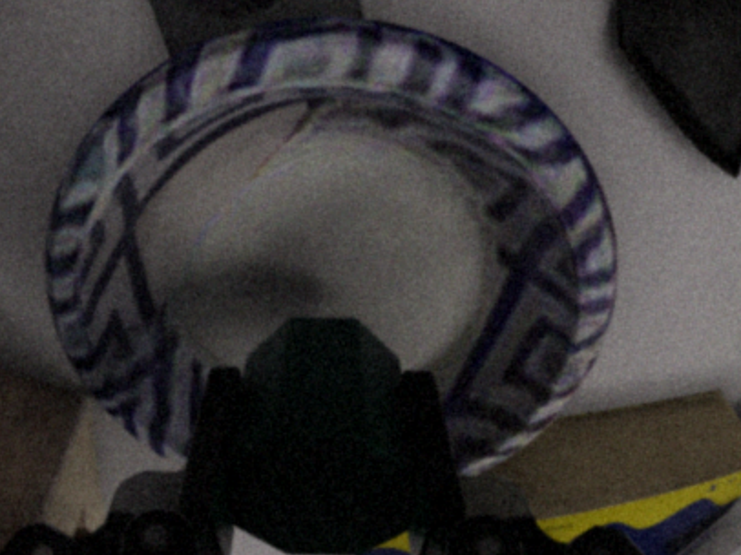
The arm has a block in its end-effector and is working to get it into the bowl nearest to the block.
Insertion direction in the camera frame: [-0.04, -0.60, 0.80]
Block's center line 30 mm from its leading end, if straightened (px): [320, 481]
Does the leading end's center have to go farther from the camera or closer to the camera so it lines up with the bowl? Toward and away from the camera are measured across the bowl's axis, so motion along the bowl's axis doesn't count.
Closer
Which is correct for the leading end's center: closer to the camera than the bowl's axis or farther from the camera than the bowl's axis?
Farther
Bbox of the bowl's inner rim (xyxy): [82, 91, 575, 493]
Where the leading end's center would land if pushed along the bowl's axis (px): [323, 372]
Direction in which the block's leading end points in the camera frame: [-0.05, -0.49, 0.87]
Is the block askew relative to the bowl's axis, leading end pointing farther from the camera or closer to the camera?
Farther
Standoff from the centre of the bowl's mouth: 3.0 mm
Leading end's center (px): [322, 381]
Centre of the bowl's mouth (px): [327, 355]
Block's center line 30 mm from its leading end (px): [320, 470]
